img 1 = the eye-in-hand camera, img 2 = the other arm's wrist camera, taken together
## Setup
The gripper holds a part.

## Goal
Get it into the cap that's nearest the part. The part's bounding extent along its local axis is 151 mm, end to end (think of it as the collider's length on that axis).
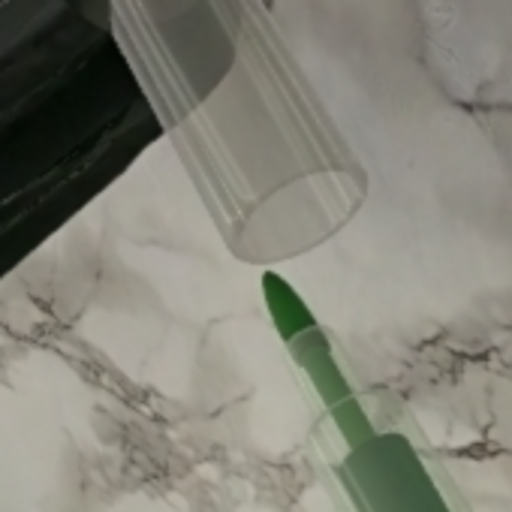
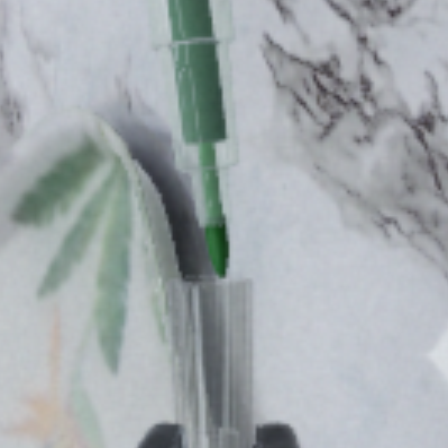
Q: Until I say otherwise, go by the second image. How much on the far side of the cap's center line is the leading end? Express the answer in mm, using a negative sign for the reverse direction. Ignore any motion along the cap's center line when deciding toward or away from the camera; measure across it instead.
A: -5
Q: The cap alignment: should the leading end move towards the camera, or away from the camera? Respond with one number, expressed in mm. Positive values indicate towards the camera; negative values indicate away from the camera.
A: -5
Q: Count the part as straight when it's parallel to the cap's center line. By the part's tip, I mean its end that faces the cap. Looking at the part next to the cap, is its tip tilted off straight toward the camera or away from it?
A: Its tip is tilted off toward the camera.
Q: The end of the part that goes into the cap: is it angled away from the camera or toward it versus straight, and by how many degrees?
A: Toward the camera, 3°
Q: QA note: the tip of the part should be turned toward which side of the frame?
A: Left
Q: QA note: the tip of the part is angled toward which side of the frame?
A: Right
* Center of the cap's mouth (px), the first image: (300, 214)
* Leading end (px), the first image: (265, 271)
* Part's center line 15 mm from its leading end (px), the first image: (366, 445)
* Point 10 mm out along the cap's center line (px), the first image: (372, 338)
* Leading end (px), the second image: (222, 278)
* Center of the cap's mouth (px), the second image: (210, 280)
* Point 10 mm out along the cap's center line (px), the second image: (209, 197)
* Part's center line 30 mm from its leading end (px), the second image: (190, 18)
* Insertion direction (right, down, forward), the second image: [0.01, 0.99, 0.15]
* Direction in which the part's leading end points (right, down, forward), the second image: [0.11, 0.99, 0.11]
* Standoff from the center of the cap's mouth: 1 mm
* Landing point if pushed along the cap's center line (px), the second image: (222, 283)
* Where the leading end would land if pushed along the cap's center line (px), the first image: (261, 264)
